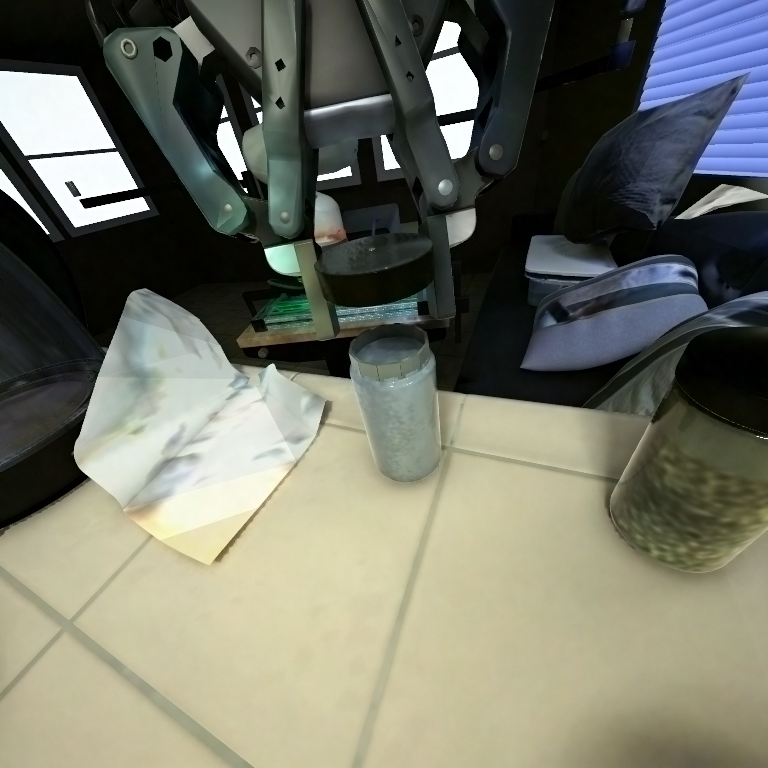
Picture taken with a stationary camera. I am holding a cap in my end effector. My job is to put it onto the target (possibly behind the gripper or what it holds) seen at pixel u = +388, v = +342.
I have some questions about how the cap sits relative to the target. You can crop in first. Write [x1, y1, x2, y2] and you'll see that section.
[290, 250, 520, 480]
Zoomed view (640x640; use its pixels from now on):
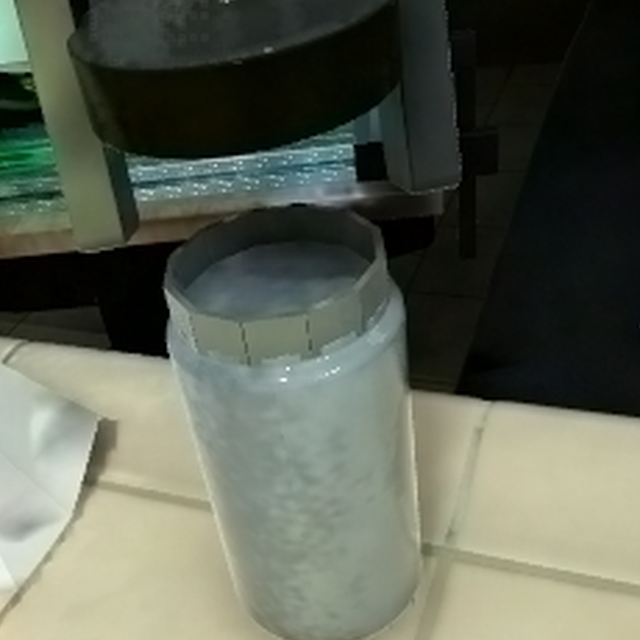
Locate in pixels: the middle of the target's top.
(273, 257)
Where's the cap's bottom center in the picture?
(244, 89)
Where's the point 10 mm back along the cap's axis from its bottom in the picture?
(231, 17)
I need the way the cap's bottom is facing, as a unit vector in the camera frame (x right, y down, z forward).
[0.17, 0.77, 0.62]
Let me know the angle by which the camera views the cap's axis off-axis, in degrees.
70°
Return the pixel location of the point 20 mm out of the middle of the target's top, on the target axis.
(254, 146)
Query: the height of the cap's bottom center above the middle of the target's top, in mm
31.4 mm
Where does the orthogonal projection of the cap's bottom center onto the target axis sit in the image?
(242, 73)
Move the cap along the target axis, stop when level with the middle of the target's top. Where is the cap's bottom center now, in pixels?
(276, 278)
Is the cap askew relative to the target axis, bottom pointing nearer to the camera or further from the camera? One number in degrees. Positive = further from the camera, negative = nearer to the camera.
1
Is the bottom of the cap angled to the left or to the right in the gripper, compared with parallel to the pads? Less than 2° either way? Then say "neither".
neither
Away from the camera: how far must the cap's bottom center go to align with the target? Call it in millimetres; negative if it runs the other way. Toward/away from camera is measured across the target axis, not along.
7.1
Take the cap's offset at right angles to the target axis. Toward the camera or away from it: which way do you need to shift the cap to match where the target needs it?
Away
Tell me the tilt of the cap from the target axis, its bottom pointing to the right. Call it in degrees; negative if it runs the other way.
1
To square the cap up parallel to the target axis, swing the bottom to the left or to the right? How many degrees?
Left, 1°
